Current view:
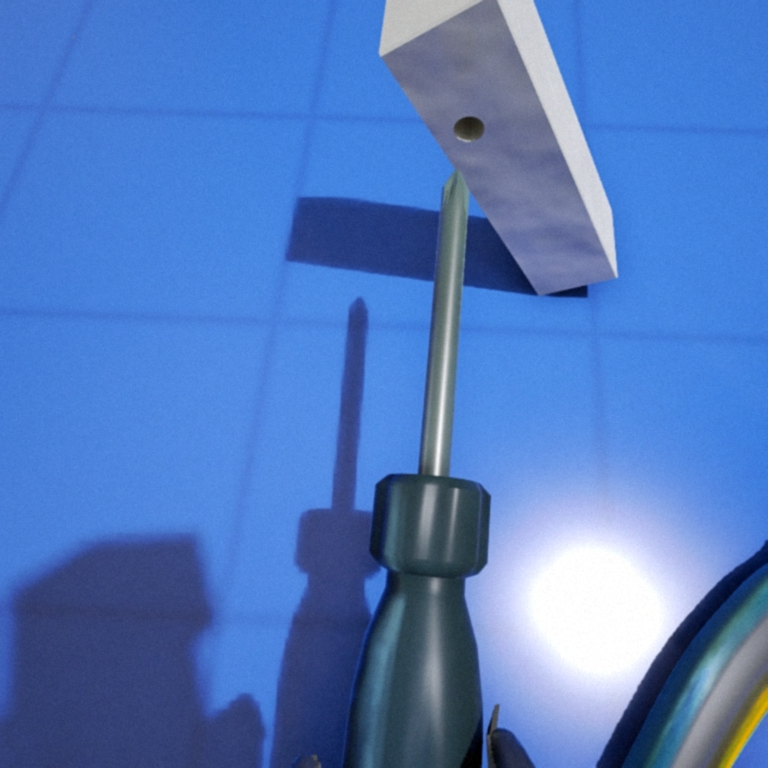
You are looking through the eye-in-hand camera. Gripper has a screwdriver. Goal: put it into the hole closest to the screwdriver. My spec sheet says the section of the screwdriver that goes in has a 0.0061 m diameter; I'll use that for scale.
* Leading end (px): (457, 171)
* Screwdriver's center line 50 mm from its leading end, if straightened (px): (446, 373)
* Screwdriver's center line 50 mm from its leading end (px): (440, 385)
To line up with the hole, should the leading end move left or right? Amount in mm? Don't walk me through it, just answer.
Right, 2.2 mm
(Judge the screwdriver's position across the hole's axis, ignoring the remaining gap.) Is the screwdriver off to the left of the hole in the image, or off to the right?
It's off to the left.
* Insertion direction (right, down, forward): [0.09, -0.92, 0.39]
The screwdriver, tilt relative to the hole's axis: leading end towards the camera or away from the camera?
Towards
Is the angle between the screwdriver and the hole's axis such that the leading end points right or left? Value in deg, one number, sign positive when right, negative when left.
1
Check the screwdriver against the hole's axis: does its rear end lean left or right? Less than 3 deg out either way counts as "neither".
neither
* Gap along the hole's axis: 9.7 mm
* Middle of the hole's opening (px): (469, 129)
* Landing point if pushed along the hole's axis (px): (458, 139)
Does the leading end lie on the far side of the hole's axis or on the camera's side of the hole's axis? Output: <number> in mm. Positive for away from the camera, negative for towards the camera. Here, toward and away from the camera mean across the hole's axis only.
2.7
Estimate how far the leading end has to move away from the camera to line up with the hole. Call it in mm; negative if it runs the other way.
-2.7
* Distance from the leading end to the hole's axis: 3.5 mm
